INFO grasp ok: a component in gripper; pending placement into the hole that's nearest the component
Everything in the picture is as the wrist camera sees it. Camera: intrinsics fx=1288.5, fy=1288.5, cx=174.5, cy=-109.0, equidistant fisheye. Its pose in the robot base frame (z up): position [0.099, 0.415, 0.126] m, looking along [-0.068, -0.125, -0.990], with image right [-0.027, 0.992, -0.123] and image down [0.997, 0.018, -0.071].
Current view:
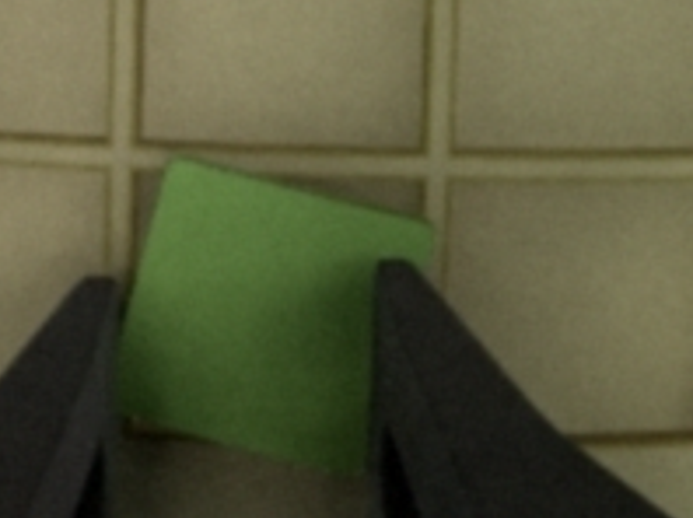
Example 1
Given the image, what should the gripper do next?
Turn the component 13 deg counterclockwise, as seen from its tail end. Then guide it straight in.

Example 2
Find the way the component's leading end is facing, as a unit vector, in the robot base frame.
[0.02, -0.01, -1.00]

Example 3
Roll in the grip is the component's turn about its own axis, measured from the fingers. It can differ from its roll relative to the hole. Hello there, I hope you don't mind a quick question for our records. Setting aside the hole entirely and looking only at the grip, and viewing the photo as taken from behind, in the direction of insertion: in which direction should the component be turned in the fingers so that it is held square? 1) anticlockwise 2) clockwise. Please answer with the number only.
1

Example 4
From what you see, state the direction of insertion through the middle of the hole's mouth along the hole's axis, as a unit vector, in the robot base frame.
[0.00, 0.00, -1.00]

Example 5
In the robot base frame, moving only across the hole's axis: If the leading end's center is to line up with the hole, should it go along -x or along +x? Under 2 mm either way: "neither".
neither

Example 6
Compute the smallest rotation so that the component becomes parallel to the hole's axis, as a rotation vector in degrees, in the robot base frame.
[0, 1, 0]

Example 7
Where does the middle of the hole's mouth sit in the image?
[272, 313]

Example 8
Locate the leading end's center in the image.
[268, 312]

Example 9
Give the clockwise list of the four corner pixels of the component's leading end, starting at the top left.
[173, 149], [436, 219], [360, 466], [105, 396]

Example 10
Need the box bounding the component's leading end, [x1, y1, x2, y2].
[105, 149, 436, 466]

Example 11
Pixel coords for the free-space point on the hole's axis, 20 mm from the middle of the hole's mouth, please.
[260, 376]

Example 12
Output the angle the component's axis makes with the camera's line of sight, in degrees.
14

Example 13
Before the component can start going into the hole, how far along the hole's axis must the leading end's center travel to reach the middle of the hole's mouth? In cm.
Can't tell exactly when looking along the axis: probably 0.00 to 1.10 cm. A look from the side would settle it.

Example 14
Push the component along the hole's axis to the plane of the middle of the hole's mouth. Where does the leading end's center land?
[269, 310]

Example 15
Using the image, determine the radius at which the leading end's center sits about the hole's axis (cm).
0.04
